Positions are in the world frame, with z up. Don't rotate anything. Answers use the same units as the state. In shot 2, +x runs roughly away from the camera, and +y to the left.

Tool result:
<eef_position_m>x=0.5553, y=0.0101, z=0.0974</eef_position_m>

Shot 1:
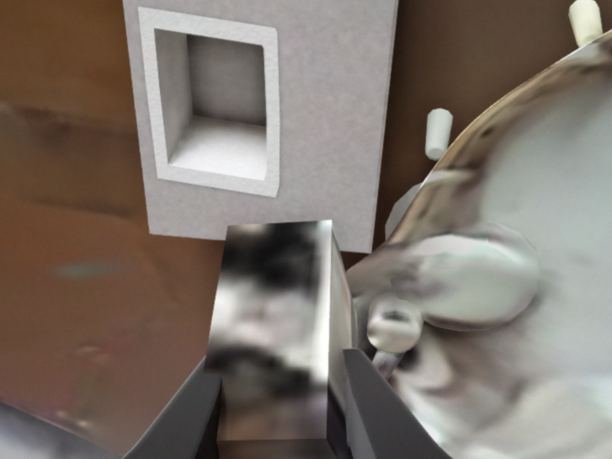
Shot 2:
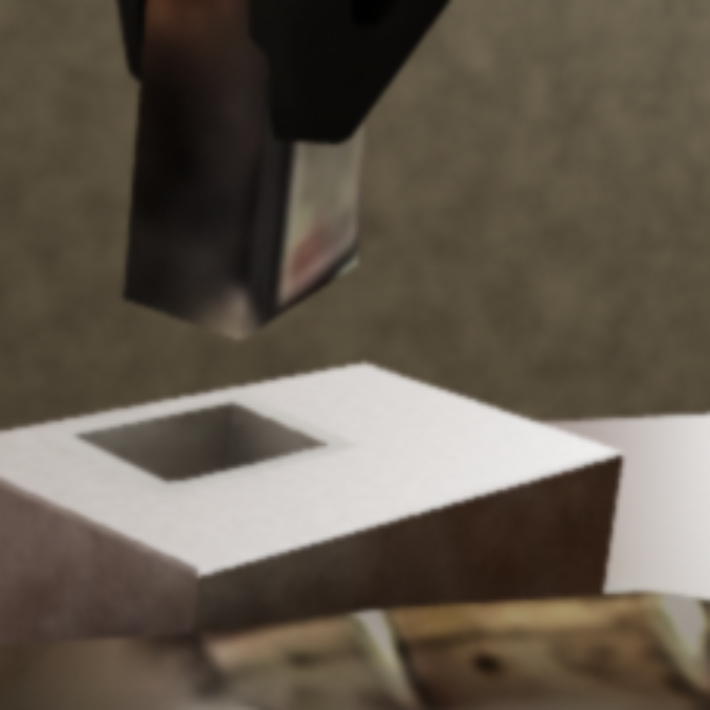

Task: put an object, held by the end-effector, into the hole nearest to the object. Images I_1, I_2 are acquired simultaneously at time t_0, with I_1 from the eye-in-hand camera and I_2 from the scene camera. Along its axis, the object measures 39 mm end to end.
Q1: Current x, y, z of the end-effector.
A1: x=0.5553, y=0.0101, z=0.0974
